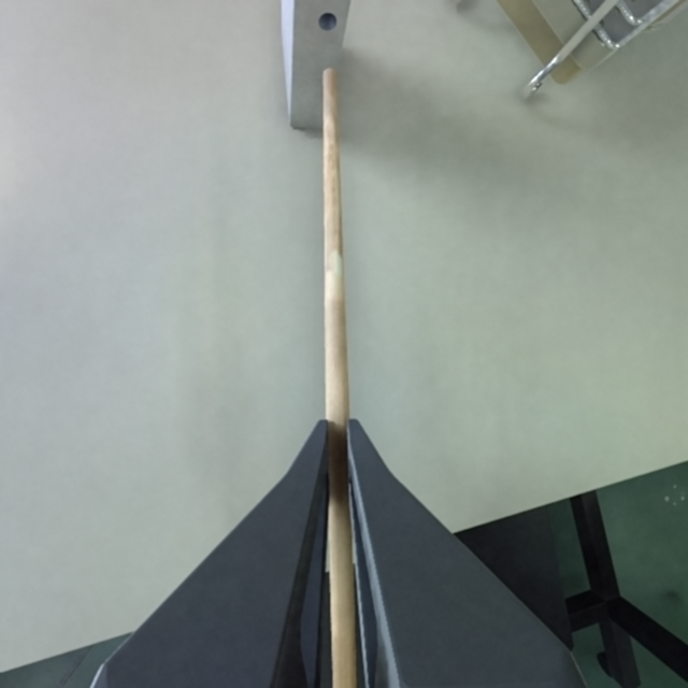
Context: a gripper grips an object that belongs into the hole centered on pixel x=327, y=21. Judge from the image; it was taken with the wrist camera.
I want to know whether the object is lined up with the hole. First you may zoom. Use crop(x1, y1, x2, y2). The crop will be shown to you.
crop(260, 0, 450, 190)
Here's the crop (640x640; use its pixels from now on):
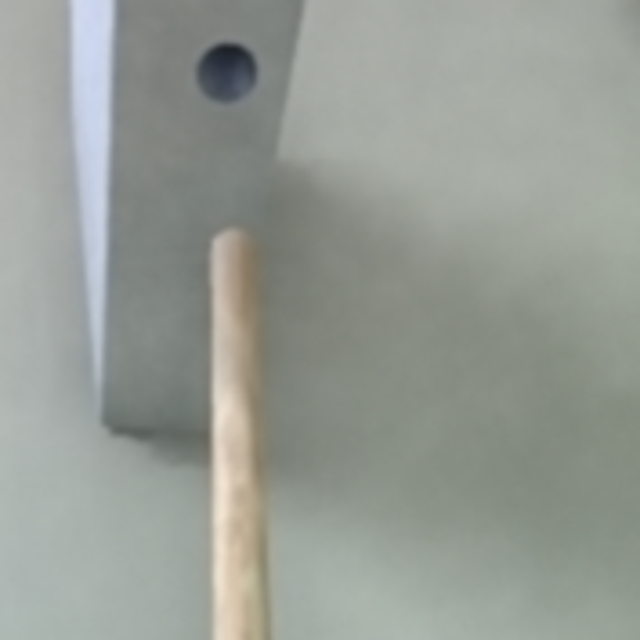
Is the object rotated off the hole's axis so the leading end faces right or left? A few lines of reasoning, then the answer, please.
Leading end at [234, 245]
20 mm back along its center line: [239, 449]
If it were straight, that would be at [252, 446]
The difference has a component of 13.2 px left
At about 10.27 px/mm, that's 13.2 / 10.27 = 1.3 mm
Its rear end leans asin(1.3 / 20) = 4° that way, so its leading end points right
=> right
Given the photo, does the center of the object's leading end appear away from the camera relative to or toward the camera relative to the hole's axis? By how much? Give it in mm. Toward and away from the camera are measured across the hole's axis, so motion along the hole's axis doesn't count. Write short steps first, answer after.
Leading end at [234, 245], hole at [227, 73]
Gap along the axis ≈ 8.2 mm
Pushed straight in, it lands at [226, 163]
Its miss has a component of 88.8 px away from the camera
Scale that way ≈ 10.02 px/mm
Offset = 88.8 / 10.02 = 8.9 mm
=> away, 8.9 mm
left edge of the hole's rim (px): [195, 77]
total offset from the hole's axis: 8.9 mm
